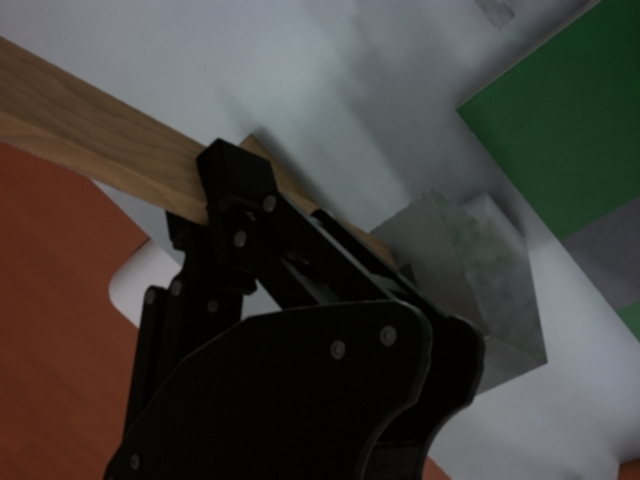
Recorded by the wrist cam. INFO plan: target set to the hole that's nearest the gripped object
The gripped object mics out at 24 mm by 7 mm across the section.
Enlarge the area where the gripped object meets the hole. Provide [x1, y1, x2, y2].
[260, 170, 480, 390]
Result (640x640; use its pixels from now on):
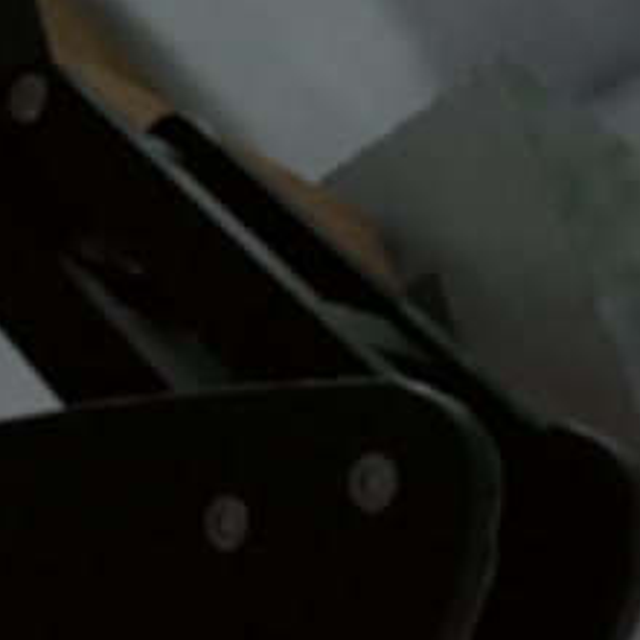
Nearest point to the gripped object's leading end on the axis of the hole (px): [431, 370]
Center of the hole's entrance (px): [437, 373]
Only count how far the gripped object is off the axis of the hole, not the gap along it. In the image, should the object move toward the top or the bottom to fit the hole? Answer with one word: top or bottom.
bottom
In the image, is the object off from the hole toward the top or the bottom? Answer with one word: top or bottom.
top
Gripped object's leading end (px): [378, 300]
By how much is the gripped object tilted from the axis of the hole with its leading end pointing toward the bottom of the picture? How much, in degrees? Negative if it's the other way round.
-1
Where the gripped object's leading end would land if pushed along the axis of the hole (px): [384, 303]
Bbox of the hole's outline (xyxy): [383, 266, 497, 485]
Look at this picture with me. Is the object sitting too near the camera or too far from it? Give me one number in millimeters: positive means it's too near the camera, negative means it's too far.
-11.7 mm
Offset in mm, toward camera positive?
-11.7 mm
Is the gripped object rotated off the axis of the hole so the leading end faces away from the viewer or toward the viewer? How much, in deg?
Away, 1°
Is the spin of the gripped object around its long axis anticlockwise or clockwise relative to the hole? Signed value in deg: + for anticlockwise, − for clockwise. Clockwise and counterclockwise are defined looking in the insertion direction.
6
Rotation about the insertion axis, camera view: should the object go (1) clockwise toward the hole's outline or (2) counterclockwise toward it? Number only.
1
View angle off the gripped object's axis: 40°
